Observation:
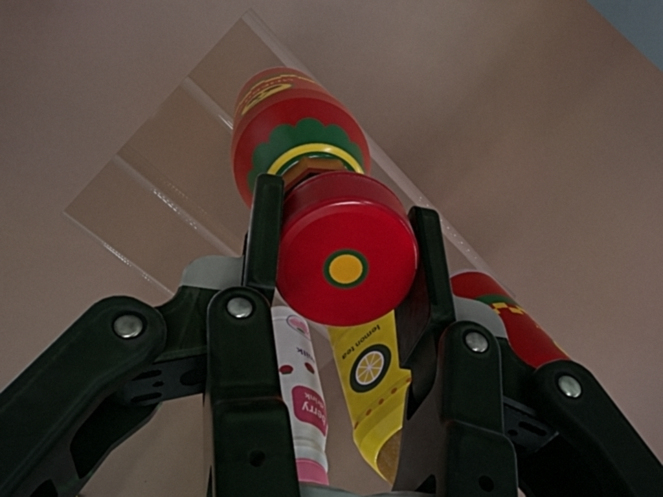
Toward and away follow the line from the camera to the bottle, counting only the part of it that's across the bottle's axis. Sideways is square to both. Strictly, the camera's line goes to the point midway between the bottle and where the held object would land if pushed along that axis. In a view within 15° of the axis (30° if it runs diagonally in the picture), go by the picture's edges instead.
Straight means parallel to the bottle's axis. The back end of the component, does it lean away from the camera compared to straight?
Yes
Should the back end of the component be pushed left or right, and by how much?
Right, 7°
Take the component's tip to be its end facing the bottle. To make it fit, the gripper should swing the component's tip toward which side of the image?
Left
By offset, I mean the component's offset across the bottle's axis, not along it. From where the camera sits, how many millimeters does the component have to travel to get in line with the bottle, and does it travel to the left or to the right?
2 mm, to the left
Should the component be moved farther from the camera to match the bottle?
Yes
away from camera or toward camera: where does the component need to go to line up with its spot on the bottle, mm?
away from camera, 1 mm
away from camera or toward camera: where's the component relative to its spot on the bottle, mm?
toward camera, 1 mm
